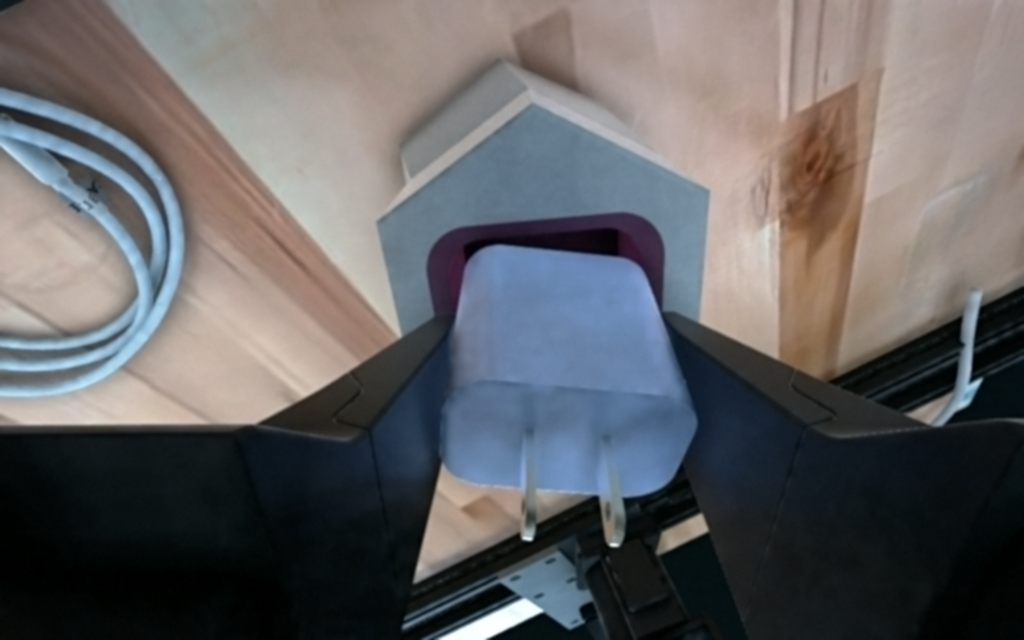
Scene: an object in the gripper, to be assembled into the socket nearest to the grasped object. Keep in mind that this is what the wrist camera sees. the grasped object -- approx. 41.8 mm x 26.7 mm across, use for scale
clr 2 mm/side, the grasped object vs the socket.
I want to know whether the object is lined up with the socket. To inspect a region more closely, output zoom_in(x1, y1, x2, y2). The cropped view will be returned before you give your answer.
zoom_in(260, 90, 790, 620)
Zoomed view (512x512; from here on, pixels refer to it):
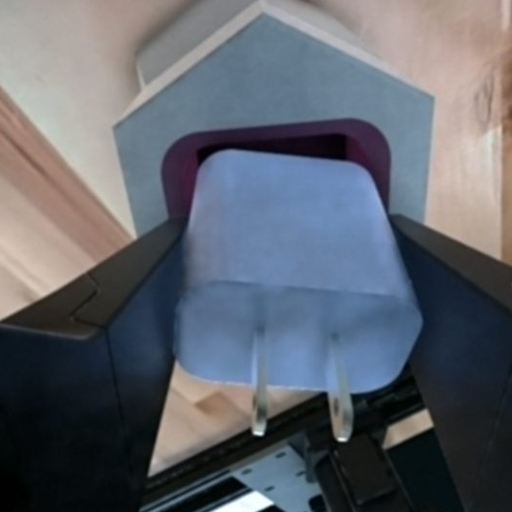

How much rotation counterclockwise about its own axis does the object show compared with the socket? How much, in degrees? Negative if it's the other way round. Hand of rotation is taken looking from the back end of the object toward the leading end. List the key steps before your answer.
Across its leading end, its midline runs from (196, 194) to (366, 211)
Matched to the socket, that would run from (197, 209) to (369, 196)
So it's rolled about 12° clockwise
Final answer: -12

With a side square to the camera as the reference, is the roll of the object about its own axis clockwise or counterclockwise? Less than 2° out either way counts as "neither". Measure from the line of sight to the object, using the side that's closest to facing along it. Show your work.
Across its leading end, its midline runs from (196, 194) to (366, 211)
Square to the camera, that would run from (197, 211) to (369, 195)
So it's rolled about 13° clockwise
Final answer: Clockwise

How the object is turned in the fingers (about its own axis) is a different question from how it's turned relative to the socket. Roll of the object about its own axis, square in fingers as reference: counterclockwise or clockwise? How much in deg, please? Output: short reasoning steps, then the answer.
Across its leading end, its midline runs from (196, 194) to (366, 211)
Square in the fingers, that would run from (196, 203) to (368, 202)
So it's rolled about 7° clockwise
Final answer: Clockwise, 7°

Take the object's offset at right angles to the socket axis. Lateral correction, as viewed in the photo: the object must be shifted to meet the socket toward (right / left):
Left

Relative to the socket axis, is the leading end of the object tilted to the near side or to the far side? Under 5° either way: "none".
Near side

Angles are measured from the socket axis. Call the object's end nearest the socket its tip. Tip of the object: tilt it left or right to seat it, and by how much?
Left by 2°

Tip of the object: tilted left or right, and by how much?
Right by 2°

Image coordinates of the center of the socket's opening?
(276, 197)

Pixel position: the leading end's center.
(282, 203)

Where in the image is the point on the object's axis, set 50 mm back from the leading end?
(297, 377)

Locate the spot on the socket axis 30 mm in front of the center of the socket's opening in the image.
(284, 262)

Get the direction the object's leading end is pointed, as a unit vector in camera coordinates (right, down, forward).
[0.01, -0.60, 0.80]

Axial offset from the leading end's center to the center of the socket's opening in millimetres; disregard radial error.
3.7 mm

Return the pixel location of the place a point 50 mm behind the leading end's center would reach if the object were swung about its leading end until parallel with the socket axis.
(302, 343)

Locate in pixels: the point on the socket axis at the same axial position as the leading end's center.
(277, 204)

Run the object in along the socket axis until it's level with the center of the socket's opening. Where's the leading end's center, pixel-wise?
(281, 197)

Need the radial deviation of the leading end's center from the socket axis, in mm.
1.1 mm
